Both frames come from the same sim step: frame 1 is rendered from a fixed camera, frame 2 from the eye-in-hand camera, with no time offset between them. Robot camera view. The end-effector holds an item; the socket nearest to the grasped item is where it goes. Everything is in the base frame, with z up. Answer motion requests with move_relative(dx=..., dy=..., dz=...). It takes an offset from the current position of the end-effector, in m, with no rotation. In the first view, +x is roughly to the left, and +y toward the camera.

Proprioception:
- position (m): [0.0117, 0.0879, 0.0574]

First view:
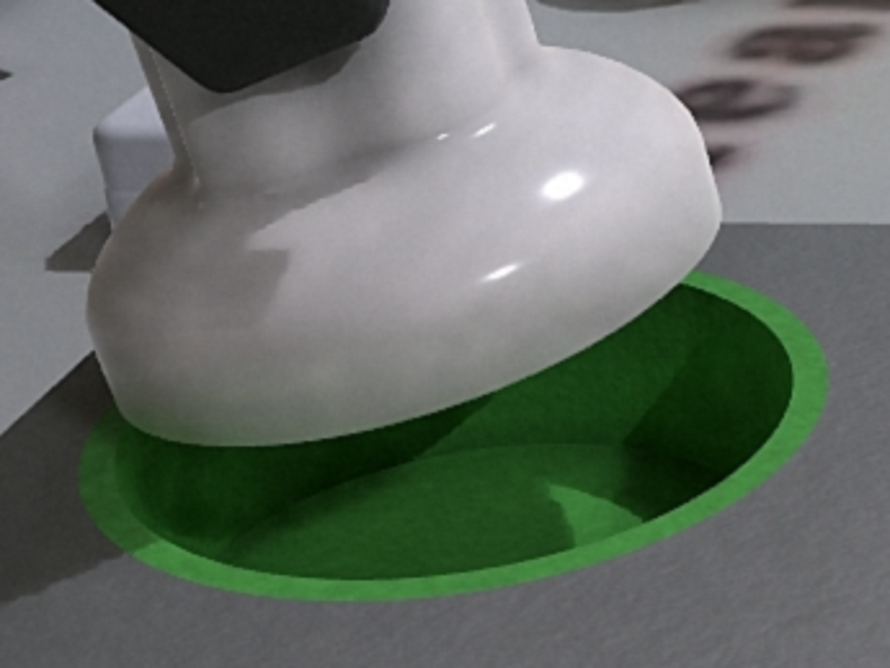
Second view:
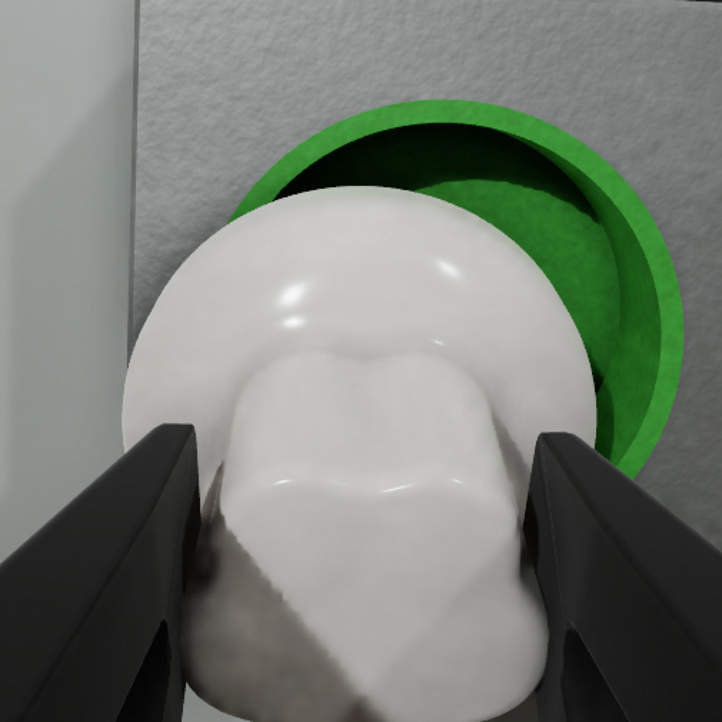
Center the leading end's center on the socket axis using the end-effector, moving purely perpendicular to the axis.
move_relative(dx=-0.0031, dy=0.0102, dz=0.0000)
